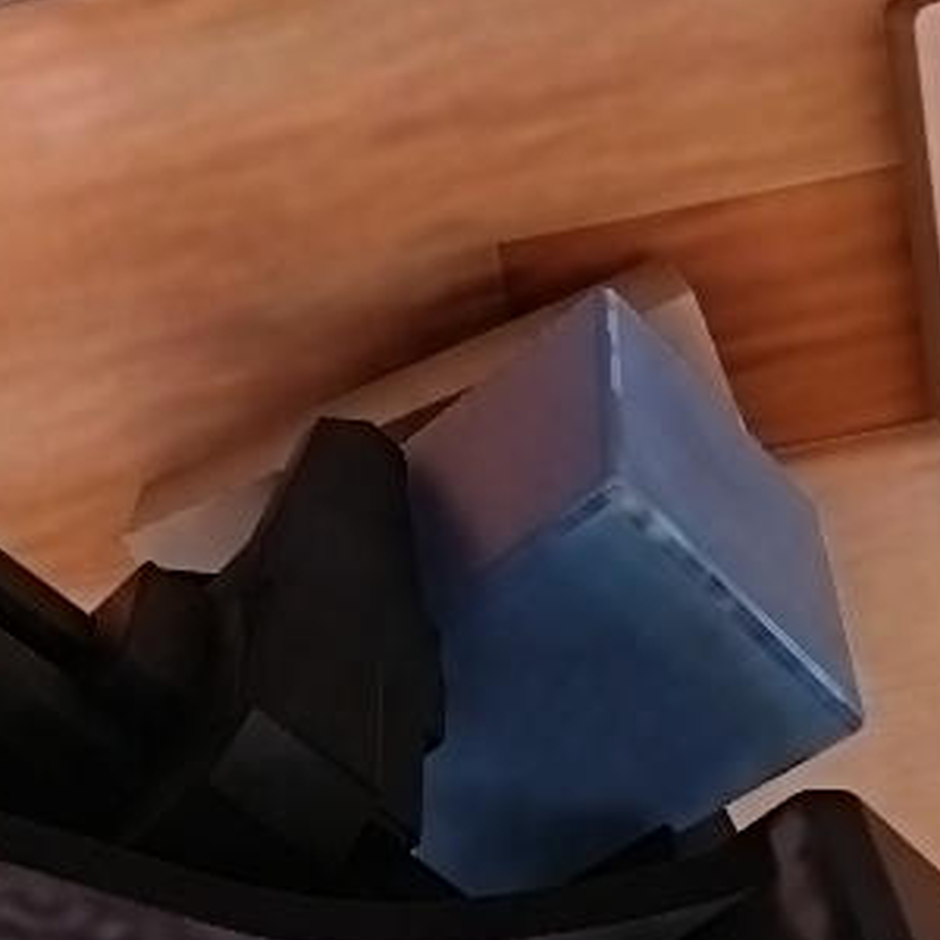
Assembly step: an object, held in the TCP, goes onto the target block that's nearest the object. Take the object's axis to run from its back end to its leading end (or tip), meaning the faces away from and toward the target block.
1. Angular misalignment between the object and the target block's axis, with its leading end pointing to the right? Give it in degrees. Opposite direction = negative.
7
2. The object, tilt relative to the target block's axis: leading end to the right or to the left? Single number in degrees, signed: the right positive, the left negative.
7
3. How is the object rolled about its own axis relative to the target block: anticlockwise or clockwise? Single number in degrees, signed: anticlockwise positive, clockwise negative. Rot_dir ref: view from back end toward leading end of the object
21
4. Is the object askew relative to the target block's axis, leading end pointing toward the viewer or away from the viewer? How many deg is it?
toward, 11 deg
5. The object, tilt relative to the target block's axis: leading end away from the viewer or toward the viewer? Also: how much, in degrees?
toward, 11 deg
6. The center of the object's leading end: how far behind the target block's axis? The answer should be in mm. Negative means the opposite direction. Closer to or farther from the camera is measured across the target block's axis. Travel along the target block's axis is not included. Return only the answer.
-0.4
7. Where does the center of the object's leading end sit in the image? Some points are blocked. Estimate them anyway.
[457, 585]
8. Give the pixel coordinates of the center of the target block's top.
[457, 542]
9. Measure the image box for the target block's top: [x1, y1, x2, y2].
[118, 287, 792, 763]
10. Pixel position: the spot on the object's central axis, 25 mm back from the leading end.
[437, 777]
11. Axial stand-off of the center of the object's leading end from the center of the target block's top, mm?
10.4 mm
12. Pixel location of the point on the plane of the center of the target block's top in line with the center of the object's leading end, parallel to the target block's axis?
[452, 539]
